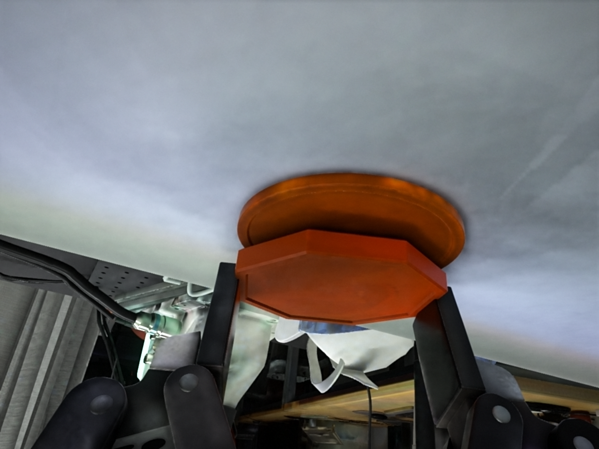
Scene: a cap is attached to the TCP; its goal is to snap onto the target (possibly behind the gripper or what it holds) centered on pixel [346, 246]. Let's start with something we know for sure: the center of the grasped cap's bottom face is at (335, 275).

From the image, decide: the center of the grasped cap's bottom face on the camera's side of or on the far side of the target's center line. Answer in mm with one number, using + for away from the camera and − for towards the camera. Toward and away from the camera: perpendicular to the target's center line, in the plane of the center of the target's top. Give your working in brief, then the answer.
Leading end at (335, 275), target at (346, 246)
Gap along the axis ≈ 3.0 mm
Pushed straight on, it lands at (336, 267)
Its miss has a component of 21.9 px away from the camera
Scale that way ≈ 1.3 px/mm
Offset = 21.9 / 1.3 = 16.8 mm
Answer: 16.8
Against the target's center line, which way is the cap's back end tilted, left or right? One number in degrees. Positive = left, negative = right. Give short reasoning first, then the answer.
Leading end at (335, 275)
10 mm back along its center line: (334, 304)
If it were straight, that would be at (333, 304)
The difference has a component of 0.6 px right
At about 3.13 px/mm, that's 0.6 / 3.13 = 0.2 mm
Its back end leans asin(0.2 / 10) = 1° that way, so its leading end points left
Answer: -1
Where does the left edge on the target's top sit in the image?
(237, 239)
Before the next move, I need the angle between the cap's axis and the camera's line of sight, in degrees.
68
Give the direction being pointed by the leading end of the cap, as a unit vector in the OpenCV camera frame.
[0.08, -0.88, 0.48]
